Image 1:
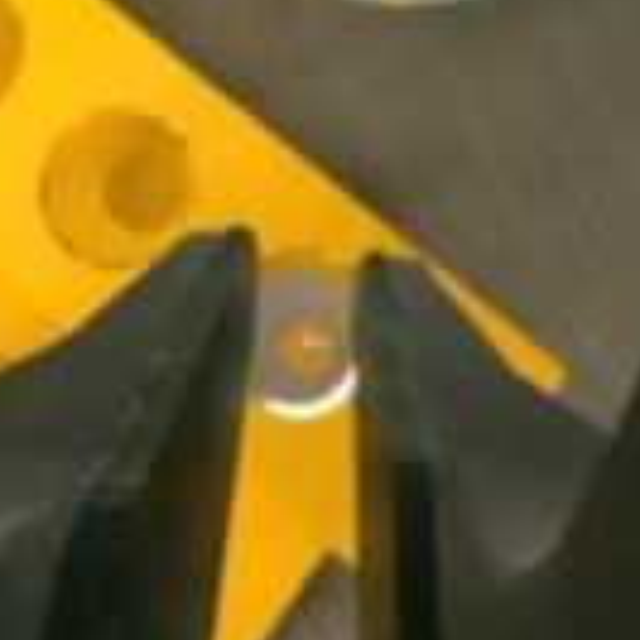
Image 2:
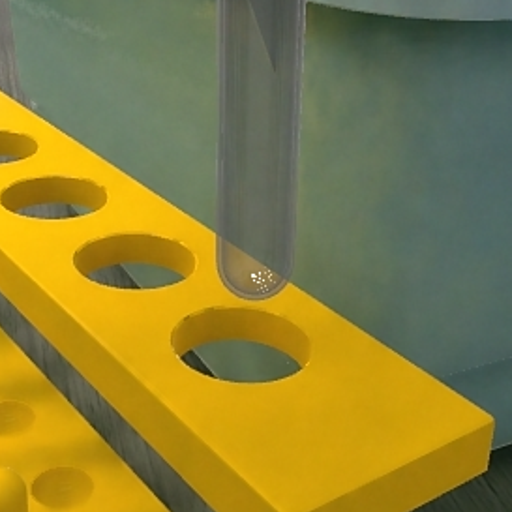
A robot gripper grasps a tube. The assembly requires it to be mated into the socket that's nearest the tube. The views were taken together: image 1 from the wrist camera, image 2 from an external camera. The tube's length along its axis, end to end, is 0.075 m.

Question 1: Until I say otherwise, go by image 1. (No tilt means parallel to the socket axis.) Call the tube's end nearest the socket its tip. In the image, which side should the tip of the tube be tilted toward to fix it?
Left

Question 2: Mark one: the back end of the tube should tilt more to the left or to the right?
right

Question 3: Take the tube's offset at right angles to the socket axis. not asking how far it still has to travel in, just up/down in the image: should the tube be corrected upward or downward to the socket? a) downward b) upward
b

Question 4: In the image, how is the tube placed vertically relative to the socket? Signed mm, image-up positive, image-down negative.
-1.4 mm

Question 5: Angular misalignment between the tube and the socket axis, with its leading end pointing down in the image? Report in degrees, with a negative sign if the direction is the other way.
5.0

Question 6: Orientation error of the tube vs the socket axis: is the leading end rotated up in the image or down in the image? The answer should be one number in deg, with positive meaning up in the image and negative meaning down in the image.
-5.0

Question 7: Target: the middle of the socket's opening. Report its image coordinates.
[295, 329]

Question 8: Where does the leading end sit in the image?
[310, 345]

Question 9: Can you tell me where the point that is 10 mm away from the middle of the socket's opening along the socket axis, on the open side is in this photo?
[299, 335]

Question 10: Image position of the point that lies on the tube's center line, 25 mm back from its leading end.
[307, 344]

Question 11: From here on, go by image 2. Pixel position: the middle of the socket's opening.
[242, 341]

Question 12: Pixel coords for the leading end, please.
[254, 297]

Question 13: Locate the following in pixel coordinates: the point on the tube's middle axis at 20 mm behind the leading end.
[257, 168]

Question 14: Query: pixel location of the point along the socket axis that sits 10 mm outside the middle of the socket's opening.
[247, 285]

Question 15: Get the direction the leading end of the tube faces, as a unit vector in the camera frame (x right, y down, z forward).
[0.00, 0.93, 0.37]

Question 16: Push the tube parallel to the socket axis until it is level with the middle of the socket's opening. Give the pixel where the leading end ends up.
[249, 348]

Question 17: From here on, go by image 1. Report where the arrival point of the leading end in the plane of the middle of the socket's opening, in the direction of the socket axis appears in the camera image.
[306, 340]
